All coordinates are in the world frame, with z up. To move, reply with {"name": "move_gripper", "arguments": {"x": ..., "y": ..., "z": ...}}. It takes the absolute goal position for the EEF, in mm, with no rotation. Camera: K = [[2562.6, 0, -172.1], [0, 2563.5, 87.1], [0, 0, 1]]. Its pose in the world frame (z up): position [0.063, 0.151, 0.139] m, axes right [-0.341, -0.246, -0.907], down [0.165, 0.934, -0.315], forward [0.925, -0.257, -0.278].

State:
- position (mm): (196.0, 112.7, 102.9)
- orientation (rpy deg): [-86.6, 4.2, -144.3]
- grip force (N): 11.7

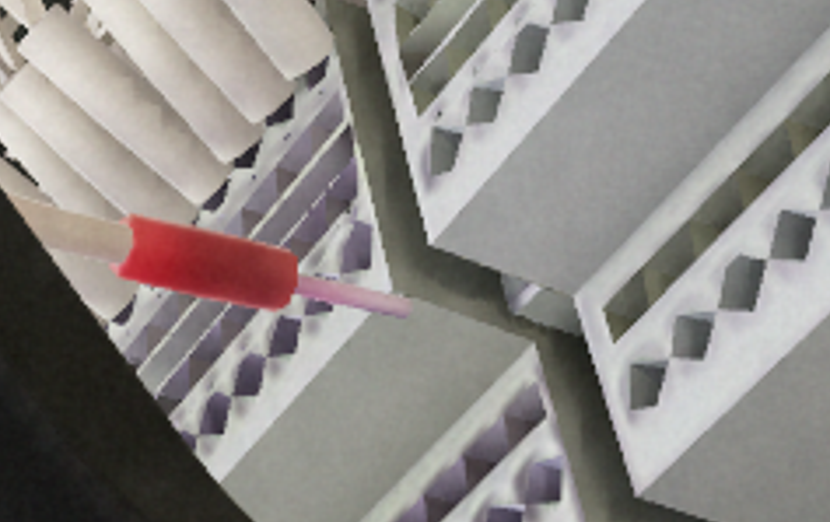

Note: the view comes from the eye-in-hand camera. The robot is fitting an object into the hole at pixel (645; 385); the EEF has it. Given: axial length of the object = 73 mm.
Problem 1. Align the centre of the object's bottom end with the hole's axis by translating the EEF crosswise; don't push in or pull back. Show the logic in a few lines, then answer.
Now at (196.0, 112.7, 102.9)
Move by (6.3, -2.2, 0.0)
x: 196.0 + 6.3 = 202.3
y: 112.7 - 2.2 = 110.5
z: 102.9 + 0.0 = 102.9
Final answer: {"name": "move_gripper", "arguments": {"x": 202.3, "y": 110.5, "z": 102.9}}
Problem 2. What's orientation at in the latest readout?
[-86.6, 4.2, -144.3]
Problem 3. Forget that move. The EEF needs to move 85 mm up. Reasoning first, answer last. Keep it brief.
Now at (196.0, 112.7, 102.9)
Move by (0.0, 0.0, 85.0)
x: 196.0 + 0.0 = 196.0
y: 112.7 + 0.0 = 112.7
z: 102.9 + 85.0 = 187.9
Final answer: {"name": "move_gripper", "arguments": {"x": 196.0, "y": 112.7, "z": 187.9}}
